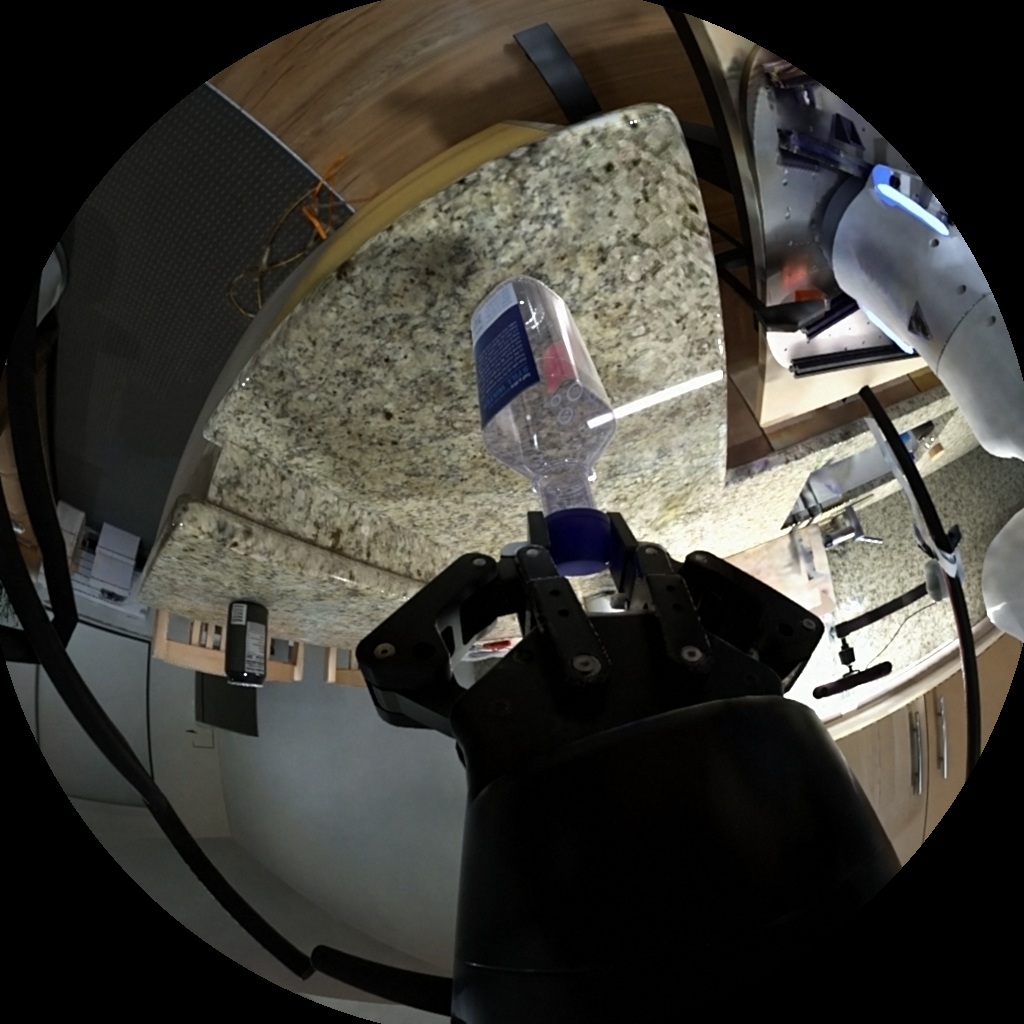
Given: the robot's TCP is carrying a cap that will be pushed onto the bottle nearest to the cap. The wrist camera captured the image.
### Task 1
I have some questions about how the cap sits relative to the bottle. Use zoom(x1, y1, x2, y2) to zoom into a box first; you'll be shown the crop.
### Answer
zoom(540, 500, 640, 600)
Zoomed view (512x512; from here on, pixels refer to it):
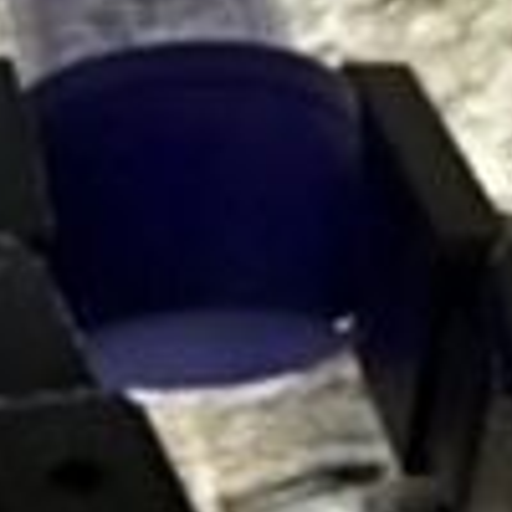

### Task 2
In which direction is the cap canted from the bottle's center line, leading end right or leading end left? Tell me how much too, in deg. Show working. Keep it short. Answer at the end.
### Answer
Leading end at (179, 114)
20 mm back along its center line: (195, 331)
If it were straight, that would be at (226, 325)
The difference has a component of 31.5 px left
At about 11.83 px/mm, that's 31.5 / 11.83 = 2.7 mm
Its back end leans asin(2.7 / 20) = 8° that way, so its leading end points right
Final answer: Right, 8°

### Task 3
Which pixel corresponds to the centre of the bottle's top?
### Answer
(166, 100)

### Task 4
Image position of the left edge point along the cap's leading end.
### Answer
(5, 131)

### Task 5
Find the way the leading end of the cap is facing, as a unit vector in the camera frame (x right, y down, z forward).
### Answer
[0.00, -0.91, 0.42]

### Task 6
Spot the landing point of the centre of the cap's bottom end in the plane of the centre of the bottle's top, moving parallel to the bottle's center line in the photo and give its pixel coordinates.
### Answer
(172, 86)
